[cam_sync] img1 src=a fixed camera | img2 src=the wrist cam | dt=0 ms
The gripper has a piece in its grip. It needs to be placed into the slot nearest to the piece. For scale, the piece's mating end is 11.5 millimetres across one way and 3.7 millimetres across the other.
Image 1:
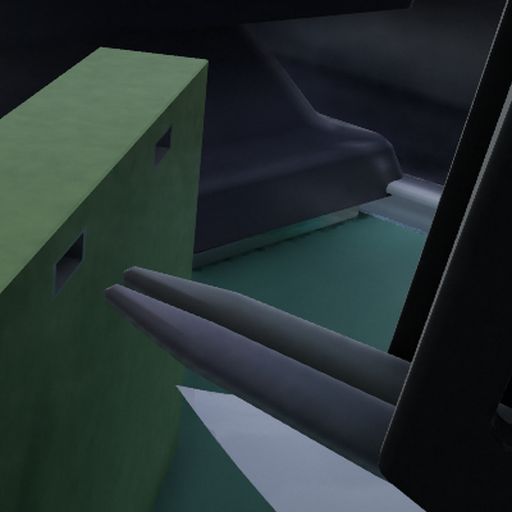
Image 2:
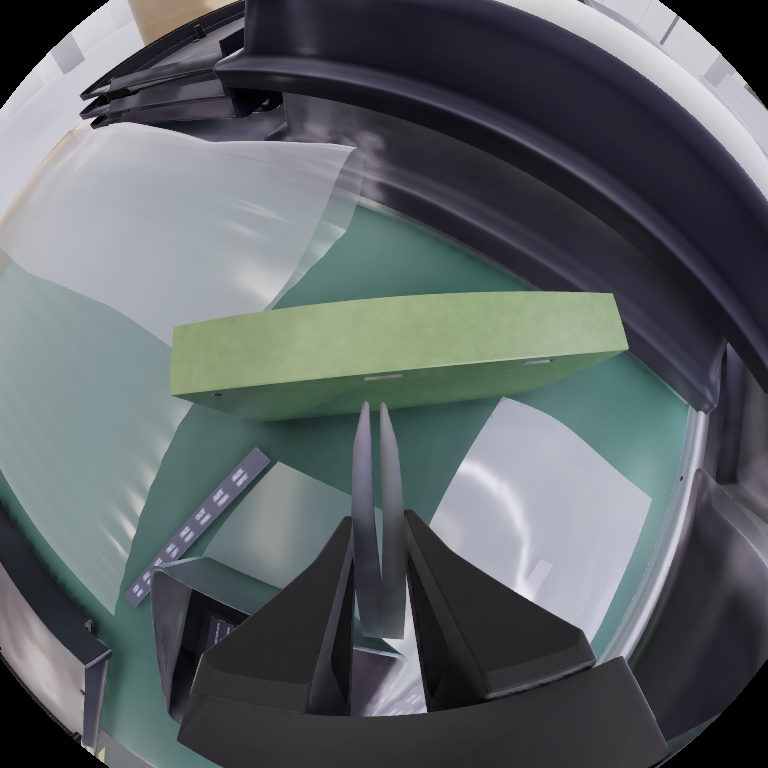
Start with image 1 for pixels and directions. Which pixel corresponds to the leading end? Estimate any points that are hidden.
(111, 281)
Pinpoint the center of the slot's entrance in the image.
(69, 262)
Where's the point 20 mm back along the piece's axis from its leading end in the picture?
(248, 346)
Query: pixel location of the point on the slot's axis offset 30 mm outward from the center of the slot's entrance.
(286, 295)
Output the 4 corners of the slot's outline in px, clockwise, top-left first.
(83, 231), (82, 260), (55, 294), (56, 264)
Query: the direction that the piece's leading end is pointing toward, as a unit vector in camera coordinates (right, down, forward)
[-0.90, -0.41, 0.15]
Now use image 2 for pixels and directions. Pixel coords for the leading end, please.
(373, 400)
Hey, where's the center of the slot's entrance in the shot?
(383, 377)
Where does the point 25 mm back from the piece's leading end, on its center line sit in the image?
(376, 475)
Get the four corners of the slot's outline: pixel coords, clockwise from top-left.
(364, 377), (403, 373), (402, 376), (364, 380)
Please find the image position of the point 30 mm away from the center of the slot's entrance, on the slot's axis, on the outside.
(394, 472)
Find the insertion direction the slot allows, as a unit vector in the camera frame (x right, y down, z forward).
[-0.11, -0.97, 0.20]
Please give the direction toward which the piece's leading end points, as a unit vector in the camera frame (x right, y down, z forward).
[-0.03, -1.00, -0.08]
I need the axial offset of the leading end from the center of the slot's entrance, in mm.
7.1 mm
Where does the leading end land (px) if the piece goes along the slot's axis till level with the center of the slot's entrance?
(371, 378)
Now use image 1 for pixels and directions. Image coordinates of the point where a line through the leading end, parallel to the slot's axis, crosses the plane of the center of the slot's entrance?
(60, 273)
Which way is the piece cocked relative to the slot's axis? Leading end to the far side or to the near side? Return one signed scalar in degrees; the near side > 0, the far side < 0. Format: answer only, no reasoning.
+3.3
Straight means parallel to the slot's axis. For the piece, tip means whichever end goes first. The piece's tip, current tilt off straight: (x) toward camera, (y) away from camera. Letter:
x
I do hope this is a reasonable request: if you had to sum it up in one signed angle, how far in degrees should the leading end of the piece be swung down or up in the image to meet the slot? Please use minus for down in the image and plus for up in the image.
-16.4°
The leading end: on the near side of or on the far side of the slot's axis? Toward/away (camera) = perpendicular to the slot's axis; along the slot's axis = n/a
near side
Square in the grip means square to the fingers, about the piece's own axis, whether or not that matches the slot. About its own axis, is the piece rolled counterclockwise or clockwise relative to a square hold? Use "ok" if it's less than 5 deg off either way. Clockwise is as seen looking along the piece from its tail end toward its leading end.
counterclockwise
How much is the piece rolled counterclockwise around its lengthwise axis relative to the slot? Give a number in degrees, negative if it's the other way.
+7.5
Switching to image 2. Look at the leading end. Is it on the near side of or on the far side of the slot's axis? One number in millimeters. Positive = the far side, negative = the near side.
-0.2
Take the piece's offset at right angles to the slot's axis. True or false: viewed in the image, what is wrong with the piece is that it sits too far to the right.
False
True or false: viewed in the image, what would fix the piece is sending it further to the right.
True
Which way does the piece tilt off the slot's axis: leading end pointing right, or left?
right
